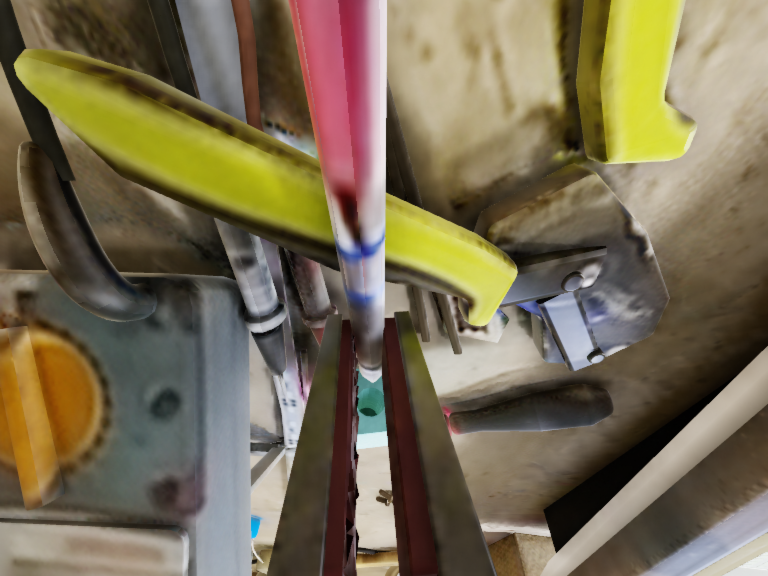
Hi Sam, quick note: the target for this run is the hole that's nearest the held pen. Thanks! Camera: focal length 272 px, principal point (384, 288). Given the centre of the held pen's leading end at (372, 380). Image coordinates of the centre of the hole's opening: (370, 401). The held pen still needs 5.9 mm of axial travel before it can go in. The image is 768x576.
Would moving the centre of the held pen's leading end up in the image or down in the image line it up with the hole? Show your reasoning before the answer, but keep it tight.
Leading end at (372, 380), hole at (370, 401)
Gap along the axis ≈ 5.9 mm
Pushed straight in, it lands at (371, 385)
Its miss has a component of 16.6 px up in the image
Scale that way ≈ 3.02 px/mm
Offset = 16.6 / 3.02 = 5.5 mm
Answer: Down

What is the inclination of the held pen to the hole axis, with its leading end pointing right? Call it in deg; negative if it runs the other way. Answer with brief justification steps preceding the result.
Leading end at (372, 380)
50 mm back along its center line: (365, 291)
If it were straight, that would be at (390, 299)
The difference has a component of 25.3 px left
At about 5.41 px/mm, that's 25.3 / 5.41 = 4.7 mm
Its rear end leans asin(4.7 / 50) = 5° that way, so its leading end points right
Answer: 5
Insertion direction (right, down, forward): [-0.10, 0.57, 0.81]
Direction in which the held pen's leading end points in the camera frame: [0.00, 0.60, 0.80]
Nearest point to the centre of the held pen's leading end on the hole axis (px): (372, 397)
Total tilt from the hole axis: 6°
